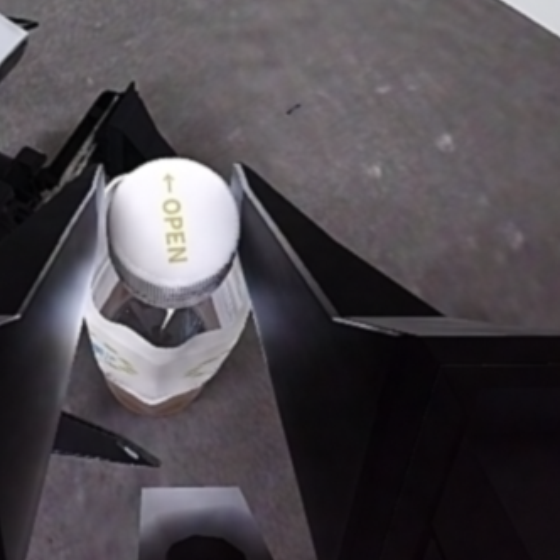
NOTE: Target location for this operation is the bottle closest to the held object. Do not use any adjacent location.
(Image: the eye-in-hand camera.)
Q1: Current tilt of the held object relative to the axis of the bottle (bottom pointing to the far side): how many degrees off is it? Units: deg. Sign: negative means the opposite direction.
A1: -0.9
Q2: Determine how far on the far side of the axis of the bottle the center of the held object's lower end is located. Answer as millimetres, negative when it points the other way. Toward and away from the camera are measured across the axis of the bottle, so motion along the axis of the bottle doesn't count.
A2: -12
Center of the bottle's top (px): (176, 198)
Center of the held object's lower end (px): (171, 242)
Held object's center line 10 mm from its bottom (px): (173, 225)
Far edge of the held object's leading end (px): (178, 185)
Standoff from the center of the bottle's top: 3 mm
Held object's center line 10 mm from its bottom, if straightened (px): (173, 225)
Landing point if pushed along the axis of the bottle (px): (171, 245)
